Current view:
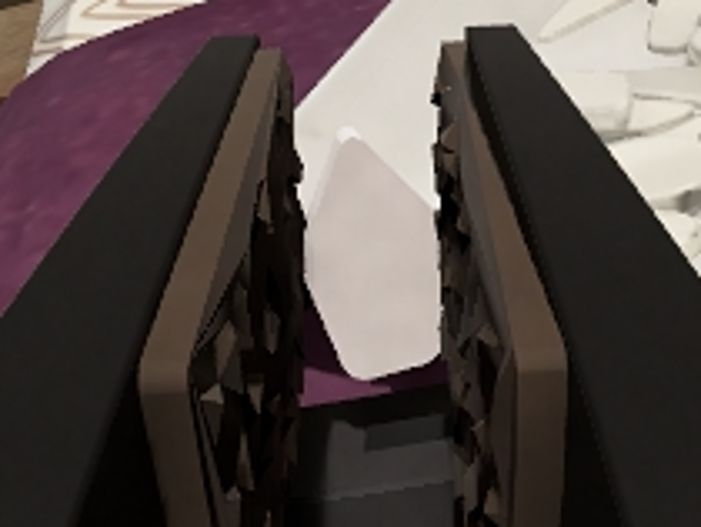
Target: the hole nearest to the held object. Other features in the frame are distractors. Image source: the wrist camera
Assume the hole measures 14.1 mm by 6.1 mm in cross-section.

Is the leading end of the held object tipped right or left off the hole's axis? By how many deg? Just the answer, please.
Left, 1°
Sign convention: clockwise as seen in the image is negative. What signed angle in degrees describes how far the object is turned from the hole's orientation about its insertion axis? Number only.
9
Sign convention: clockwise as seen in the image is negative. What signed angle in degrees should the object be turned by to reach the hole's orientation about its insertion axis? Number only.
-9
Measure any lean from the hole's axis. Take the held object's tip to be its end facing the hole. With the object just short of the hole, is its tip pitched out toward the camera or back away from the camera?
Back away from the camera
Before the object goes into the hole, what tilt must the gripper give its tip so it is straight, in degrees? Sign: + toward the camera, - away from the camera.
+9°
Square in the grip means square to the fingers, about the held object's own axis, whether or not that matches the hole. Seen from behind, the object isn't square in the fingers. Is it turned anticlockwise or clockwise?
anticlockwise
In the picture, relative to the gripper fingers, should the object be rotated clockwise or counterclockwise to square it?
It should be rotated clockwise.
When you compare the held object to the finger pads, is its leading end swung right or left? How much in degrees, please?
Right, 7°
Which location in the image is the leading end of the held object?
(392, 363)
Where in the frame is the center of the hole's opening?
(441, 426)
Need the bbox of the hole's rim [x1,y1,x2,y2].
[364, 400, 522, 452]
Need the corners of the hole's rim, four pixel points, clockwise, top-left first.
(366, 426), (514, 400), (522, 424), (364, 452)
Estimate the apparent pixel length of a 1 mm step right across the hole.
11.1
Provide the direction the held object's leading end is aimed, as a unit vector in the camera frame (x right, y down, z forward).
[0.16, 0.95, 0.26]
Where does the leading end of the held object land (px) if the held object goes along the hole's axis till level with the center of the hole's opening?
(406, 433)
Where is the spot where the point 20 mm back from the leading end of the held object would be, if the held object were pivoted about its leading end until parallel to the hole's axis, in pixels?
(348, 141)
